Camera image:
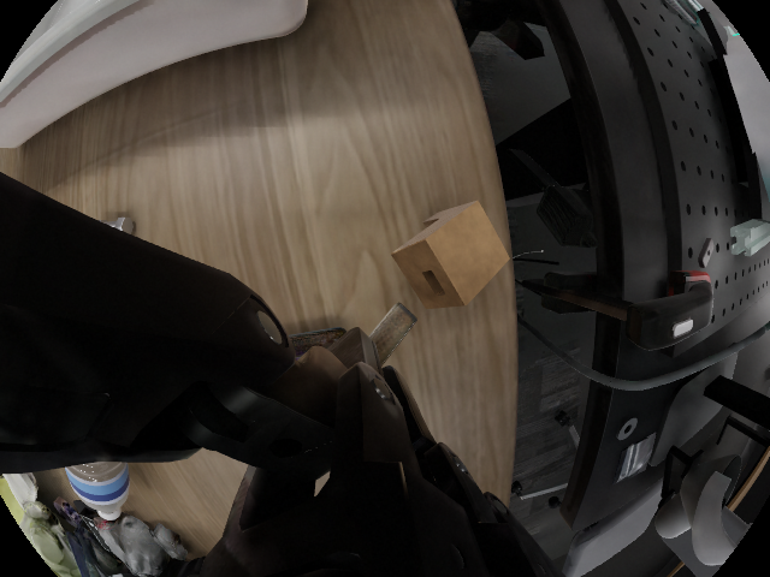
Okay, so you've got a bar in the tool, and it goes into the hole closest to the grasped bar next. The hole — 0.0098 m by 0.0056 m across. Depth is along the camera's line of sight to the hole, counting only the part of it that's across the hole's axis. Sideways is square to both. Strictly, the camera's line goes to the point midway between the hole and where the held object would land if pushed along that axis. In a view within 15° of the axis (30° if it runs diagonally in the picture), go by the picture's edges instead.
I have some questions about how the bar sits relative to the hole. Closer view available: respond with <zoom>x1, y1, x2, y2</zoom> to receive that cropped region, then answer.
<zoom>350, 250, 480, 380</zoom>
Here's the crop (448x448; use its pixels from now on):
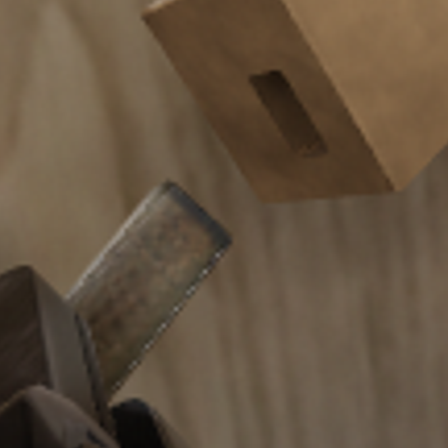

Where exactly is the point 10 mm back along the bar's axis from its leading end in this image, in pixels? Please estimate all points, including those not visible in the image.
(135, 286)

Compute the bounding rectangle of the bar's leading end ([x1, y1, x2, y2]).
[151, 175, 237, 248]

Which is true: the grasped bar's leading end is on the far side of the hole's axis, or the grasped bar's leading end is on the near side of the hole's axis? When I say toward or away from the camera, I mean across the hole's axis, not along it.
far side

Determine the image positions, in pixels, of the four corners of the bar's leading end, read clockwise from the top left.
(151, 187), (170, 175), (237, 238), (216, 248)

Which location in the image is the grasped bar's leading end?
(194, 212)

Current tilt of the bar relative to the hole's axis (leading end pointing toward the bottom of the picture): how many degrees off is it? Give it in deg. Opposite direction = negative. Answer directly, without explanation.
-9

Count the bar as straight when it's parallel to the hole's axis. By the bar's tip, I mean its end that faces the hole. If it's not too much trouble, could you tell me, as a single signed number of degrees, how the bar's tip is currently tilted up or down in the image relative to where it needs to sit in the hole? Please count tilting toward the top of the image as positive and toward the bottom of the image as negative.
+9°

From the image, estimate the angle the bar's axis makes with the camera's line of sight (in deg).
64

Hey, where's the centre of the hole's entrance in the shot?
(289, 115)

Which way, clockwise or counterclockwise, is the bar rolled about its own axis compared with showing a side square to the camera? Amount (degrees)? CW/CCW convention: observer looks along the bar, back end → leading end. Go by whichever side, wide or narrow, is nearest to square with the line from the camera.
10° clockwise

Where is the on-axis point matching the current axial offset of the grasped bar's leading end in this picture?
(221, 175)

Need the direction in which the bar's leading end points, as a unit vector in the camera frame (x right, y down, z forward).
[0.59, -0.67, 0.45]

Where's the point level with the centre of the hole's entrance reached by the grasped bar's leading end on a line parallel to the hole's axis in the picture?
(258, 156)

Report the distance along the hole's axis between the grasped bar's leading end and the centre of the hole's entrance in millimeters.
10 mm

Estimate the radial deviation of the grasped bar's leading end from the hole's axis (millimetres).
10
